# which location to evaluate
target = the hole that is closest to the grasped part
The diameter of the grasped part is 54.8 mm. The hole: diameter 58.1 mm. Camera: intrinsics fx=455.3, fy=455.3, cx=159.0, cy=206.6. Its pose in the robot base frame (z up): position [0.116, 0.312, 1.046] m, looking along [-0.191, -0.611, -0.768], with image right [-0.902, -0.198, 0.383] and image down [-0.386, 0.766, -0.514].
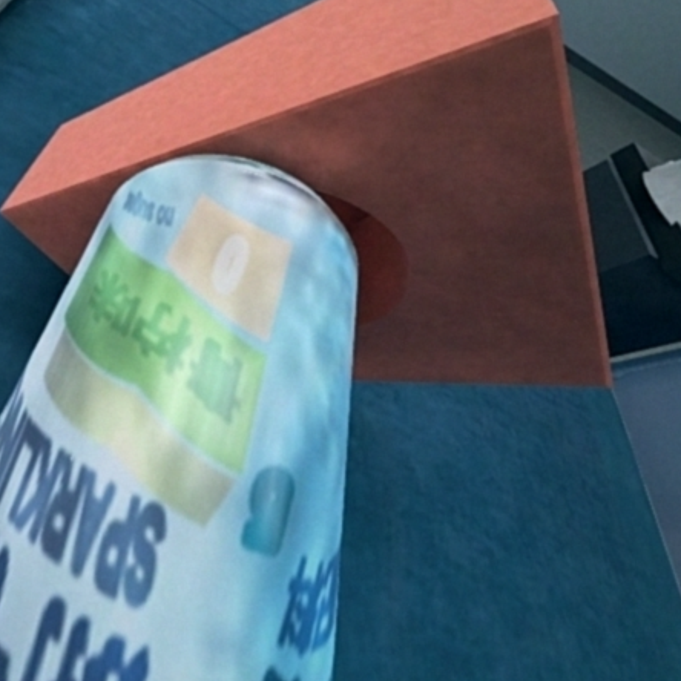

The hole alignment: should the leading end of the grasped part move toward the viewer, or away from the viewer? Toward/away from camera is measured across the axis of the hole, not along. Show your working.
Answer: Leading end at [230, 230], hole at [276, 269]
Gap along the axis ≈ 1.2 mm
Pushed straight in, it lands at [231, 226]
Its miss has a component of 31.4 px toward the viewer
Scale that way ≈ 2.56 px/mm
Offset = 31.4 / 2.56 = 12.3 mm
Answer: away

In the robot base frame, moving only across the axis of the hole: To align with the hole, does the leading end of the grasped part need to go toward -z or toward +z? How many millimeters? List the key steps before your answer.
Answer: Move to the right ≈ 12.4 mm, along [-0.90, 0.10, 0.42]
Move away from the viewer ≈ 12.3 mm, along [-0.42, 0.05, -0.91]
z: 12.4 × 0.42 + 12.3 × -0.91 = -6.0 mm
Answer: 6.0 mm -z

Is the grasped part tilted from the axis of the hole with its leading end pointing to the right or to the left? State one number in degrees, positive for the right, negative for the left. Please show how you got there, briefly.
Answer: Leading end at [230, 230]
50 mm back along its center line: [163, 464]
If it were straight, that would be at [167, 462]
The difference has a component of 3.9 px to the left
At about 6.2 px/mm, that's 3.9 / 6.2 = 0.6 mm
Its rear end leans asin(0.6 / 50) = 1° that way, so its leading end points to the right
Answer: 1

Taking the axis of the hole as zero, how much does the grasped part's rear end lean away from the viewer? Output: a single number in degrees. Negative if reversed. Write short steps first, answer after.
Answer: Leading end at [230, 230]
50 mm back along its center line: [163, 464]
If it were straight, that would be at [167, 462]
The difference has a component of 3.1 px away from the viewer
At about 1.51 px/mm, that's 3.1 / 1.51 = 2.1 mm
Its rear end leans asin(2.1 / 50) = 2° that way, so its leading end points toward the viewer
Answer: 2

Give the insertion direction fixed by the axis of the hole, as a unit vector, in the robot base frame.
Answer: [-0.12, -0.99, 0.00]

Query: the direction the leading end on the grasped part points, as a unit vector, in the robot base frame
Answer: [-0.11, -0.99, 0.04]

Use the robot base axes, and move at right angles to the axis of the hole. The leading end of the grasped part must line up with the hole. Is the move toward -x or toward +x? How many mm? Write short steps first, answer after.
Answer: Move to the right ≈ 12.4 mm, along [-0.90, 0.10, 0.42]
Move away from the viewer ≈ 12.3 mm, along [-0.42, 0.05, -0.91]
x: 12.4 × -0.9 + 12.3 × -0.42 = -16.3 mm
Answer: 16.3 mm -x

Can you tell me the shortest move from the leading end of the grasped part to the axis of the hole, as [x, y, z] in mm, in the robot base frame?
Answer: [-16.4, 1.9, -5.8]
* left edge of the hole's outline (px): [163, 242]
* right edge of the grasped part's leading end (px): [340, 256]
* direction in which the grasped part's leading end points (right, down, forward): [0.31, -0.74, 0.60]
